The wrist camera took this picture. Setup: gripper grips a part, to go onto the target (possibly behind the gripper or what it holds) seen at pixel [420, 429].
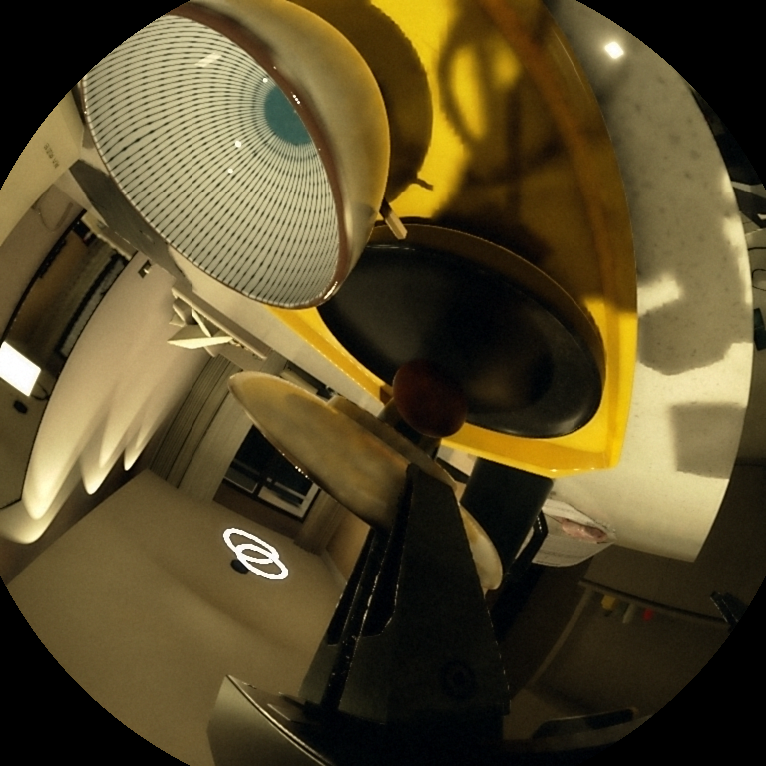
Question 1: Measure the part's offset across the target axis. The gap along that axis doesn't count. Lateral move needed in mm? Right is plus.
9 mm
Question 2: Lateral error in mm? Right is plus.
-9 mm
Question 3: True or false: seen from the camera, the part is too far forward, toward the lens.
True
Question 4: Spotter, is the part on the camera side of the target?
Yes
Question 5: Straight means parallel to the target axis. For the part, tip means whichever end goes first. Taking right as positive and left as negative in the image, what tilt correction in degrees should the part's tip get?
-10°
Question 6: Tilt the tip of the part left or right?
Left
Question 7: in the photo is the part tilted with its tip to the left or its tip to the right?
right
